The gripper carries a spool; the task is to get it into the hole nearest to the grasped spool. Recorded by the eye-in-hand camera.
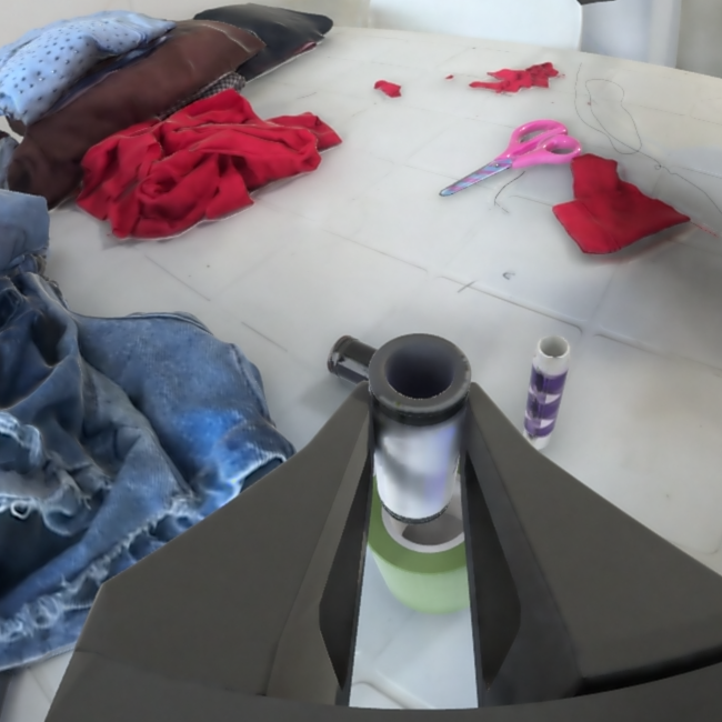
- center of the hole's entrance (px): [430, 508]
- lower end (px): [415, 493]
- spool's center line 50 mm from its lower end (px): [419, 390]
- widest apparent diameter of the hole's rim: 84 px
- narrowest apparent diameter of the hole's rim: 72 px
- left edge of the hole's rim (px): [389, 514]
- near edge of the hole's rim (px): [437, 545]
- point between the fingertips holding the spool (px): [418, 403]
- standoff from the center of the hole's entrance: 2 mm
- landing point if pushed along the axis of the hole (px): [416, 496]
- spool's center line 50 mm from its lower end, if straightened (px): [395, 386]
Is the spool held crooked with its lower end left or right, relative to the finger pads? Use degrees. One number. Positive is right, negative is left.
0
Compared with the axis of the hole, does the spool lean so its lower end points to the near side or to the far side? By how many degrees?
far side, 2 degrees
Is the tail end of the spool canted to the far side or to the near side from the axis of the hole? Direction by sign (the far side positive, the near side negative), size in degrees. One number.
-2
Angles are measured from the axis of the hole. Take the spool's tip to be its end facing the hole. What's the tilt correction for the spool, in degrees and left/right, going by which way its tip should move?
5° right
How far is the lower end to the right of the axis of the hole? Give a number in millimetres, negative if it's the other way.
-3
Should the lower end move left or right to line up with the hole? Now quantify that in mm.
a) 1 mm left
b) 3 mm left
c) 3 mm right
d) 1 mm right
c
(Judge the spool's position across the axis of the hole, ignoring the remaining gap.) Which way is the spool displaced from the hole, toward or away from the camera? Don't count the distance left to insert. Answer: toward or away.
away
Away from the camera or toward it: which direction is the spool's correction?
Toward the camera.
